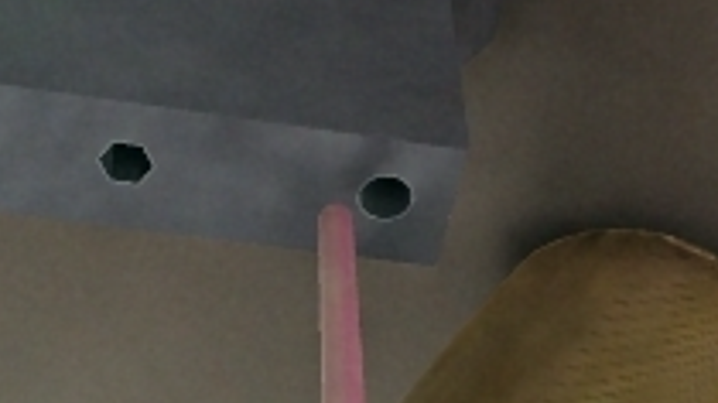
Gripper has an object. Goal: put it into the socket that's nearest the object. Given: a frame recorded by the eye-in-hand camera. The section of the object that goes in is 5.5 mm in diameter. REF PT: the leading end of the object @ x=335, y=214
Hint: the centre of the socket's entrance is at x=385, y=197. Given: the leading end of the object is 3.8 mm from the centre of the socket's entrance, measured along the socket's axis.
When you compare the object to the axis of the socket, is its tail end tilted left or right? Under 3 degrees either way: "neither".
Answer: neither
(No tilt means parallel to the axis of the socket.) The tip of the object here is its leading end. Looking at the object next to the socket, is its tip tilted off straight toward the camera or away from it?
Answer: Its tip is tilted off away from the camera.
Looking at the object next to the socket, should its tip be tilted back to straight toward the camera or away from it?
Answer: Its tip should be tilted back toward the camera.
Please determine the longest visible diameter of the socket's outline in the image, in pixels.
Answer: 52 px
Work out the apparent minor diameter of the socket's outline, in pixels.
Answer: 42 px
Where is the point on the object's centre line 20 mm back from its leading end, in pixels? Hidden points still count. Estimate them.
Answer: x=338, y=281
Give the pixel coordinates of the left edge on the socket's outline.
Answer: x=359, y=199
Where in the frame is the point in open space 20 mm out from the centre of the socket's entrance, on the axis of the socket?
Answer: x=392, y=283
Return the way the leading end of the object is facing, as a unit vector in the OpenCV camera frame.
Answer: [-0.07, -0.68, 0.73]
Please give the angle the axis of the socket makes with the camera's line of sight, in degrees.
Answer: 39 degrees
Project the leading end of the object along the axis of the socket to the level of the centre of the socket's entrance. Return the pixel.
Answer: x=334, y=198
